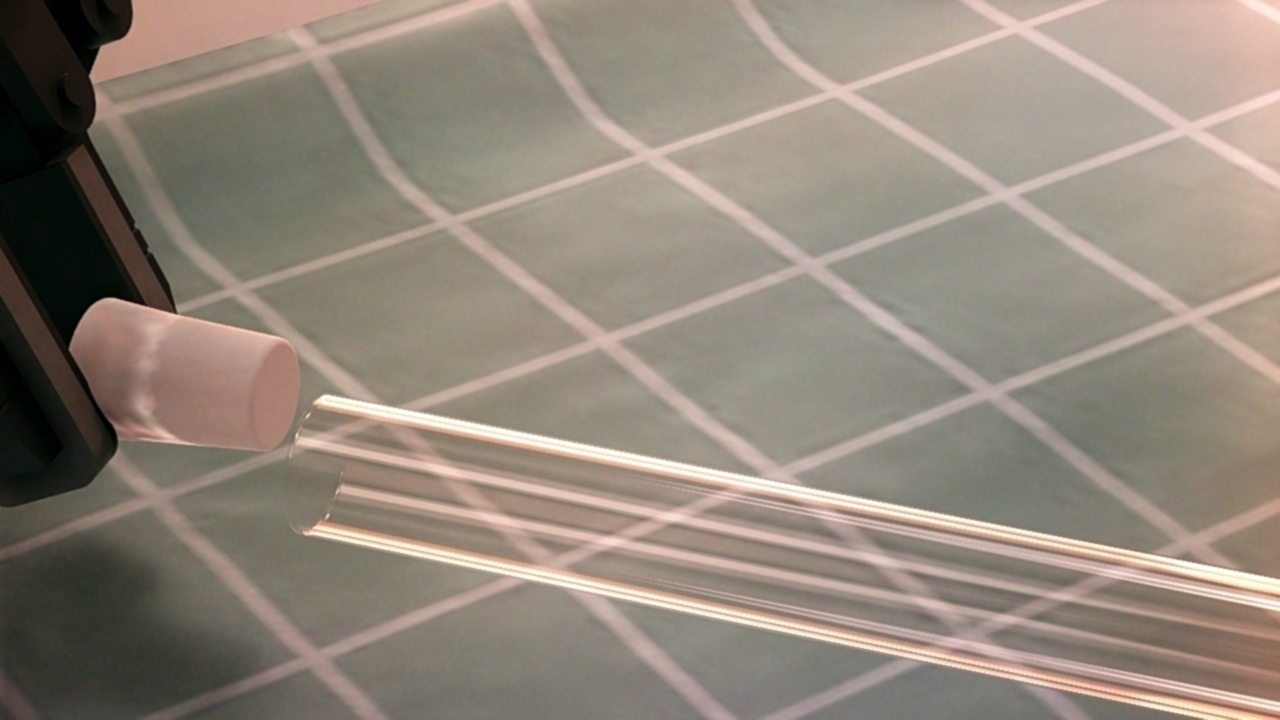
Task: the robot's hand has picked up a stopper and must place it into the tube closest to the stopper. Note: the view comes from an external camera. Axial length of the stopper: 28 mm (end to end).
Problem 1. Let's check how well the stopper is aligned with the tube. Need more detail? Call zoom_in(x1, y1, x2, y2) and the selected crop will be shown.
zoom_in(50, 200, 420, 570)
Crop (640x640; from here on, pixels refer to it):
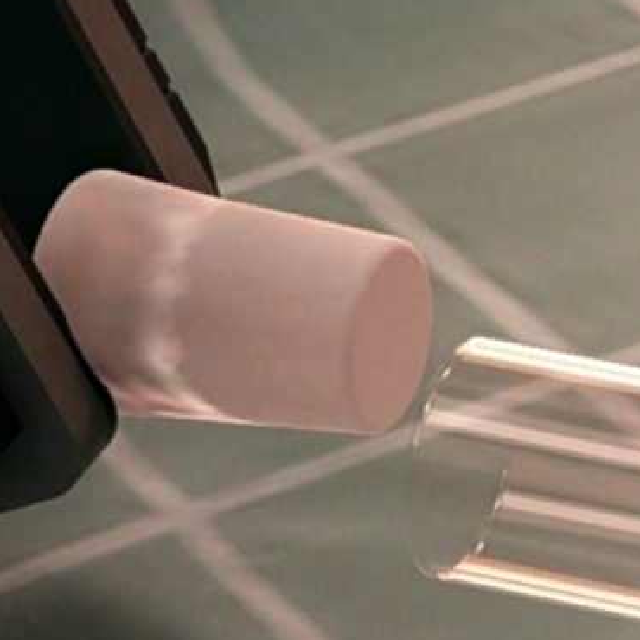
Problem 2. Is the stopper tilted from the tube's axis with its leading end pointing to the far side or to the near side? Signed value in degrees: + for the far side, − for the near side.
-1
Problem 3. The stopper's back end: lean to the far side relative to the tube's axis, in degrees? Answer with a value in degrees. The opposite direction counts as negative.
1
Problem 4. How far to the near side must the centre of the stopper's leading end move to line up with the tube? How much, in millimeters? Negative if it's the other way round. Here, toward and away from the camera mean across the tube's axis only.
-1.0
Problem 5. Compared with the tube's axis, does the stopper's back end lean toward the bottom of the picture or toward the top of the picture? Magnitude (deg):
Down, 2 degrees
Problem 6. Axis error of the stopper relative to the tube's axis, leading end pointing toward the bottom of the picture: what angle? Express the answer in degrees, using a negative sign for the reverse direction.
-2
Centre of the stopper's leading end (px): (392, 337)
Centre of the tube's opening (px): (456, 456)
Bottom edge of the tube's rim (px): (434, 568)
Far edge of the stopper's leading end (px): (432, 346)
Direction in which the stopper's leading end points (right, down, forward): [0.93, 0.14, -0.33]
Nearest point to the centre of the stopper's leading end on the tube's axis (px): (377, 440)
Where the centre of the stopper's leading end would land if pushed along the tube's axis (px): (471, 353)
